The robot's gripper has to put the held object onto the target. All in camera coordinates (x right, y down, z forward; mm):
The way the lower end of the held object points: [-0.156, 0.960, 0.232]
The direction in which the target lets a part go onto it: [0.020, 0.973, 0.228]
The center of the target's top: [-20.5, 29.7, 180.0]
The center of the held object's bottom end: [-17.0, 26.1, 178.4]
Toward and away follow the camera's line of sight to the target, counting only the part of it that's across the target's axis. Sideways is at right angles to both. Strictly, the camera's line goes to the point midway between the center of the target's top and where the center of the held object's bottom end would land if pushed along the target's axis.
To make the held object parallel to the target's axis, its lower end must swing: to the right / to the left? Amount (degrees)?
right, 10.0°
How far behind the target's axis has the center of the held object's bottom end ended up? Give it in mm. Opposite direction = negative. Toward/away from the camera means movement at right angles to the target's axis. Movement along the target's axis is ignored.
-1.1
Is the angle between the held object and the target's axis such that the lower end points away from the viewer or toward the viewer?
away
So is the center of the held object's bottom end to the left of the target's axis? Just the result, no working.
no
